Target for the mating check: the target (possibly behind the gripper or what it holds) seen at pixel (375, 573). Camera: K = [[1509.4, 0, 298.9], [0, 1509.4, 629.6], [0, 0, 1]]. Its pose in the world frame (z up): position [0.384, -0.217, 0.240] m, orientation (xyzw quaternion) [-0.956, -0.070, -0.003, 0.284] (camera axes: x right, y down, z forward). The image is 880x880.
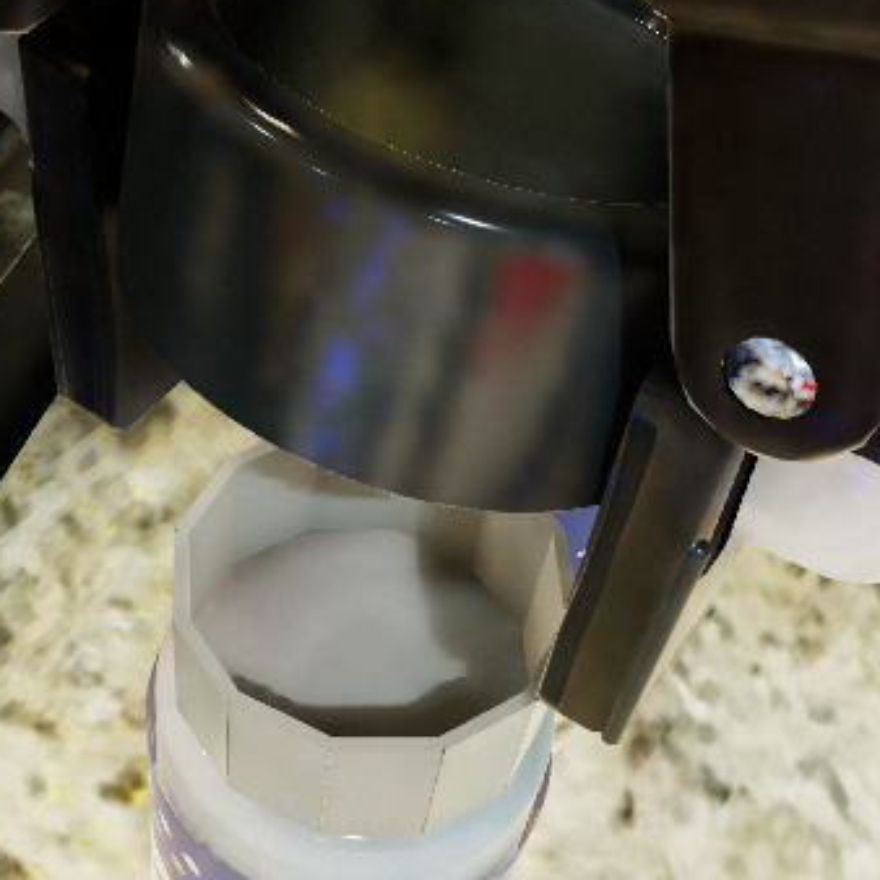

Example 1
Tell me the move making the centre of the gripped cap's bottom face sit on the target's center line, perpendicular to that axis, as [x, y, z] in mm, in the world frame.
[0.1, 2.8, 0.0]
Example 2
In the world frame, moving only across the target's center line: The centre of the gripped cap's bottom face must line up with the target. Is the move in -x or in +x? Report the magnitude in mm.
+x, 0.1 mm
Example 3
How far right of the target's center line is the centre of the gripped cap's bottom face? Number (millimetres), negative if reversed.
0.0
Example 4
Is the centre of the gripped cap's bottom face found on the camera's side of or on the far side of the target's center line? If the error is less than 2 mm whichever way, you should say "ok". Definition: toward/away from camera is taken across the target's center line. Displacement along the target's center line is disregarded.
Camera's side
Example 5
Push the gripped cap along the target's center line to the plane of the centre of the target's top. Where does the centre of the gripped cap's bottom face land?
[371, 597]
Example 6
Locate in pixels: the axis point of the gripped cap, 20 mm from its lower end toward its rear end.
[491, 59]
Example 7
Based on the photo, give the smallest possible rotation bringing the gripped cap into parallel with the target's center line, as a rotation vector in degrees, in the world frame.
[14, -7, 0]
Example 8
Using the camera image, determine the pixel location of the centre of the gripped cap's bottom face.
[414, 320]
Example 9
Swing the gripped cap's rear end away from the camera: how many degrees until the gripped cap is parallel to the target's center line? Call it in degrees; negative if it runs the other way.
-14.5
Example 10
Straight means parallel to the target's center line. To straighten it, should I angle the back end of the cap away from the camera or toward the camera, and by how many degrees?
Toward the camera, 14.5 degrees
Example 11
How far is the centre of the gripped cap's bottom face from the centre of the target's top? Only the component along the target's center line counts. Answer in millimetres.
36.4 mm
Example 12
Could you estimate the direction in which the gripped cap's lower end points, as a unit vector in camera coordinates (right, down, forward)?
[-0.20, 0.71, 0.68]
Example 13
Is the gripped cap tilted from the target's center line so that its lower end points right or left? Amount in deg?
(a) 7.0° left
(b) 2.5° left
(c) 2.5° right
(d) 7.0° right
a
